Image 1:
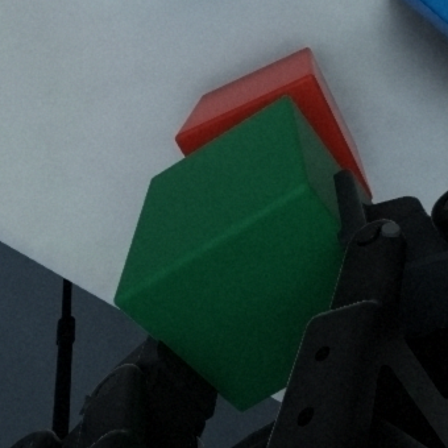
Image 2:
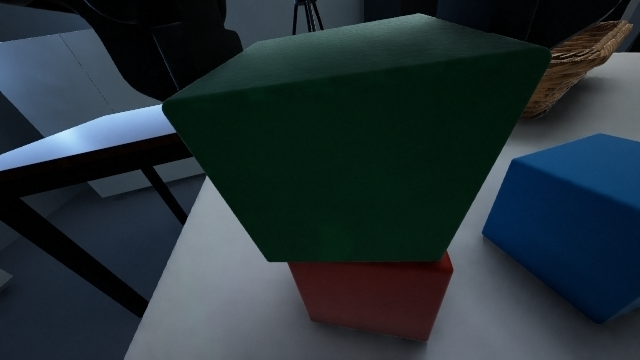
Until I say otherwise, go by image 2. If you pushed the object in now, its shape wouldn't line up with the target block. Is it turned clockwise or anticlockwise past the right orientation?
It's turned anticlockwise past it.

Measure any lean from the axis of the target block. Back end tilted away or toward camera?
toward

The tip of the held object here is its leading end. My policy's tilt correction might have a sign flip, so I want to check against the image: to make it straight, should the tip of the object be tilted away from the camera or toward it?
The tip should be tilted toward the camera.

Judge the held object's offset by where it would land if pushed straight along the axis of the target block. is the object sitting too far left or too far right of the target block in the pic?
too far left

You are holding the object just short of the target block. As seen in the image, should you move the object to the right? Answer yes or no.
Yes

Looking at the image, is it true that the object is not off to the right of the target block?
Yes

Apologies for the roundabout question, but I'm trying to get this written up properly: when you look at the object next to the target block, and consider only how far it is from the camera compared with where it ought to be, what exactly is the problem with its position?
It's too close to the camera
